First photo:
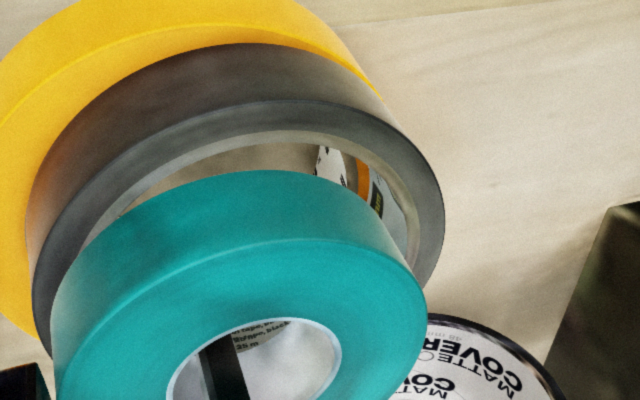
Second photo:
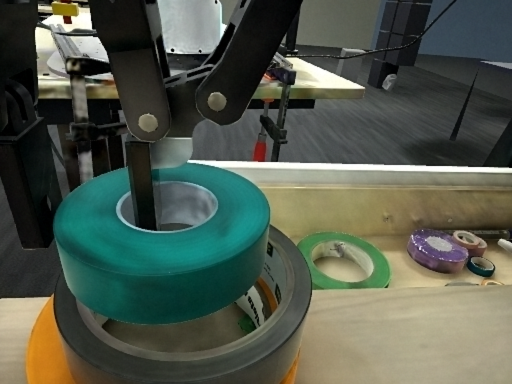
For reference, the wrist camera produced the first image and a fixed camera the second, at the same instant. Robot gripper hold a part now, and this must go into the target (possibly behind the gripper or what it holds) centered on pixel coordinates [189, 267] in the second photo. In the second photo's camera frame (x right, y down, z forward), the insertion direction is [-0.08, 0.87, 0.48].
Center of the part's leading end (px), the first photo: [232, 305]
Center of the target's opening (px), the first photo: [254, 280]
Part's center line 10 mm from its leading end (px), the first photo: [244, 341]
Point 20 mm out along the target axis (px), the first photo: [281, 348]
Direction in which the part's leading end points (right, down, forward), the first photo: [-0.33, -0.63, 0.71]
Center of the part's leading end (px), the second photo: [171, 247]
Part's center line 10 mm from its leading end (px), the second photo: [169, 226]
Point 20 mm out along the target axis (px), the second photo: [189, 225]
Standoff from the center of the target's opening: 7.8 mm
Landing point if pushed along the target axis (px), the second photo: [171, 263]
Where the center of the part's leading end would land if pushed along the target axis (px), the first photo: [223, 279]

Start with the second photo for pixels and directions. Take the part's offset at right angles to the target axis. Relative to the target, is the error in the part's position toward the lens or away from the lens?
Away from the lens

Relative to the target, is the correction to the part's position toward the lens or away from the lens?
Toward the lens

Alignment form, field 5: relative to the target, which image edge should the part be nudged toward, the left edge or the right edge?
Right edge

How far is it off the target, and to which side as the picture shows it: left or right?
6.9 mm to the left

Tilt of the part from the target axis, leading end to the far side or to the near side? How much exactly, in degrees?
0 degrees
